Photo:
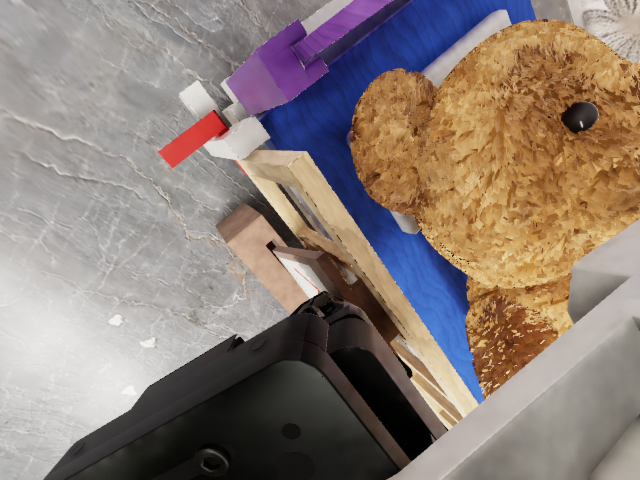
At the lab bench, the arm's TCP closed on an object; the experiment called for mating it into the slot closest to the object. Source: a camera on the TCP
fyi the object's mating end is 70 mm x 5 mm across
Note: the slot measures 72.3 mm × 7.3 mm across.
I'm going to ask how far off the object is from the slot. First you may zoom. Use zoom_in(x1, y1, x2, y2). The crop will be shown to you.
zoom_in(190, 210, 350, 370)
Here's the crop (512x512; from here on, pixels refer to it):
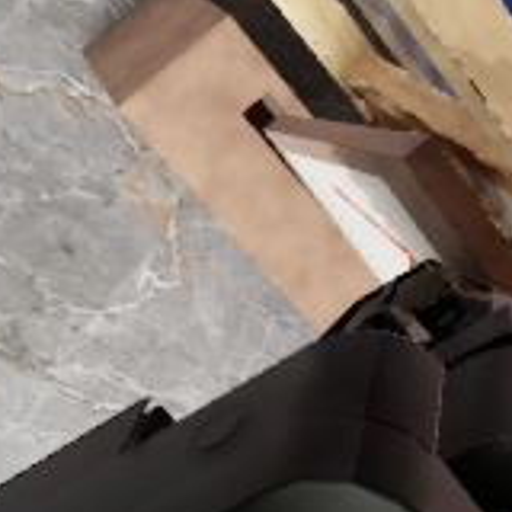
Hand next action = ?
Swing the object's rear end 2° right and 12° toward the bottom of the picture, pivoting on its leading end. Roll it 4° counterclockwise, as seen from its rear end. Shift the object 3.2 mm right. Then slide it straight in.
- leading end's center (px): (377, 260)
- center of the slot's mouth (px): (356, 223)
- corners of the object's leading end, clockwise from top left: (263, 130), (283, 114), (483, 382), (465, 398)
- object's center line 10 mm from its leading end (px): (393, 268)
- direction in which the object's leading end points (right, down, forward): [-0.33, -0.02, 0.94]
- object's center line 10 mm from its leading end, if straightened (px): (395, 279)
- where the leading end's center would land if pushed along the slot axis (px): (342, 226)
